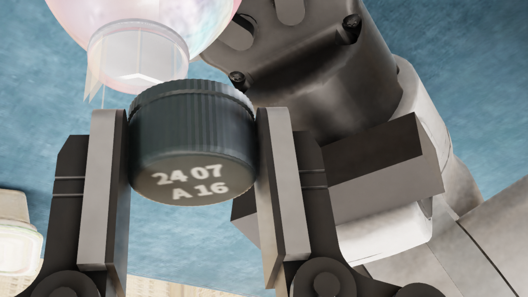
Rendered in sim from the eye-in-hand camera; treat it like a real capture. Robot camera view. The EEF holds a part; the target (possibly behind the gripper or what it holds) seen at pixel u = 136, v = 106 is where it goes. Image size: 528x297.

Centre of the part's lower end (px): x=191, y=115
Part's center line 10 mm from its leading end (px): x=192, y=150
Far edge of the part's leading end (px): x=189, y=146
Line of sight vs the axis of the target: 53.5°
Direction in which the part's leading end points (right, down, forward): [-0.09, -0.87, 0.48]
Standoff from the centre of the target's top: 5.0 mm
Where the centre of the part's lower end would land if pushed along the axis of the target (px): x=191, y=99
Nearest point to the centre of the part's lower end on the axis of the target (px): x=136, y=122
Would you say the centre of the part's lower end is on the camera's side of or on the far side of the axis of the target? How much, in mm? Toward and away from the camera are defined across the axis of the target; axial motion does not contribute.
3.5 mm to the camera's side
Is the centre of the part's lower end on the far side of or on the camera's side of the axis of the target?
Camera's side
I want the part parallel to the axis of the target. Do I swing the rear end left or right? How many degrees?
0.6° left
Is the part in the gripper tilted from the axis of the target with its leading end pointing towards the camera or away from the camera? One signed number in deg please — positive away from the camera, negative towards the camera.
-2.8
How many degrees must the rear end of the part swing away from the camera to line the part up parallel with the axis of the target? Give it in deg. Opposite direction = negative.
-2.8
